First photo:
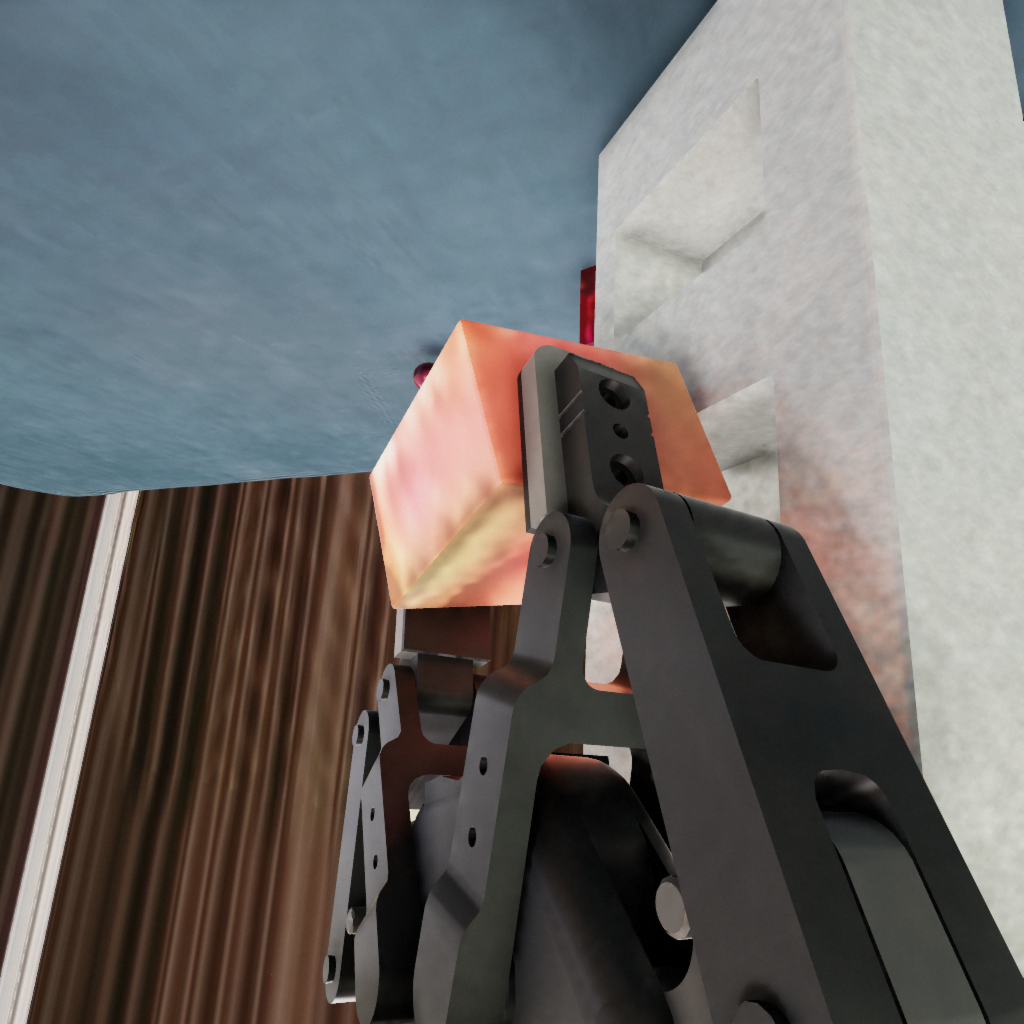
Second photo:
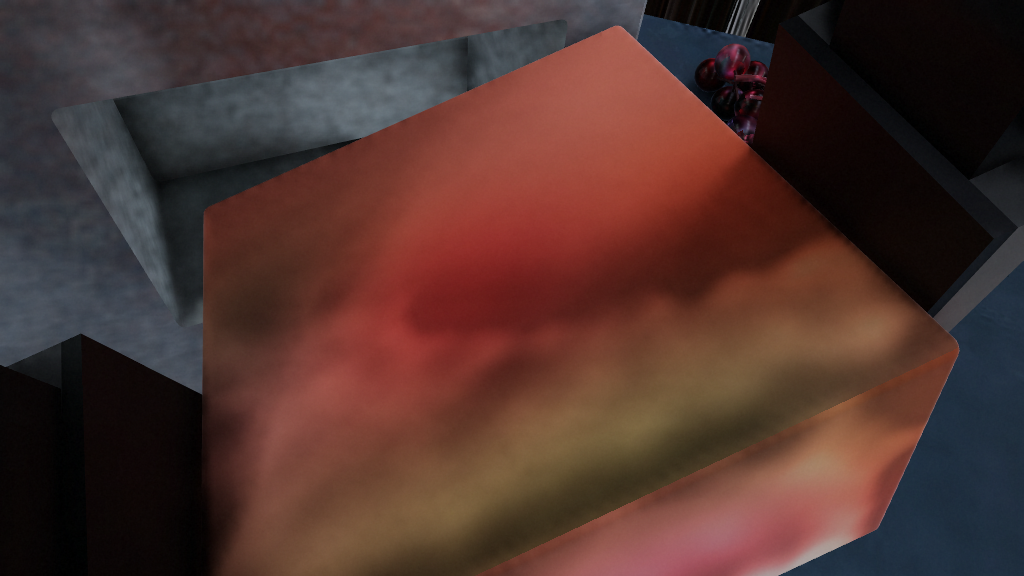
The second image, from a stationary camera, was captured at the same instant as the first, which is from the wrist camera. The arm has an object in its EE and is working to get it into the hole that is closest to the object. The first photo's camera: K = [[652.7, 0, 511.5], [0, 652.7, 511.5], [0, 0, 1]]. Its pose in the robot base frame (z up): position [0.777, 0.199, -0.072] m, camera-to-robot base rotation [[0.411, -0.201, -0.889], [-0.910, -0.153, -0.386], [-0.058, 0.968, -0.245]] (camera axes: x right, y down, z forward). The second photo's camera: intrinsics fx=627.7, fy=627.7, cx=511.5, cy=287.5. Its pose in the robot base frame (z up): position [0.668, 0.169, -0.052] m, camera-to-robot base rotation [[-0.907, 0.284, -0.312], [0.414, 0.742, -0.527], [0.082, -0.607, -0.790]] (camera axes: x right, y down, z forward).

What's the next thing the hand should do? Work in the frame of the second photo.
Swing the object's rear end 4 degrees right and 11 degrees away from the camera, pivoting on its leading end. Turn it 17 degrees clockwise, as seen from its rear end. Move the object 10.8 mm left and 7.2 mm towards the camera. Then push it straight in.
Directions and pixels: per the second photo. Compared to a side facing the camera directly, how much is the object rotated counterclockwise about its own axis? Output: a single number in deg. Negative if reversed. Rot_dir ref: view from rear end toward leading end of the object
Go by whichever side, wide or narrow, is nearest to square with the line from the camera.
1
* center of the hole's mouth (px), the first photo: (679, 500)
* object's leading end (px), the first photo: (628, 492)
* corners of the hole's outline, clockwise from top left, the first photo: (611, 457), (773, 373), (783, 567), (609, 596)
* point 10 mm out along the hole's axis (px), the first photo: (645, 494)
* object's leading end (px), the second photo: (457, 213)
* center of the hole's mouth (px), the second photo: (360, 185)
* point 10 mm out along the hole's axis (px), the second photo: (381, 234)
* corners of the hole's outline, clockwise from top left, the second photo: (45, 110), (569, 17), (536, 226), (180, 329)
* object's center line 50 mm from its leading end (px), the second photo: (594, 523)
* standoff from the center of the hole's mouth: 6.4 mm
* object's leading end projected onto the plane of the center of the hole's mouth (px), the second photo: (442, 185)
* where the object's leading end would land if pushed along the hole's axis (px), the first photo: (648, 496)
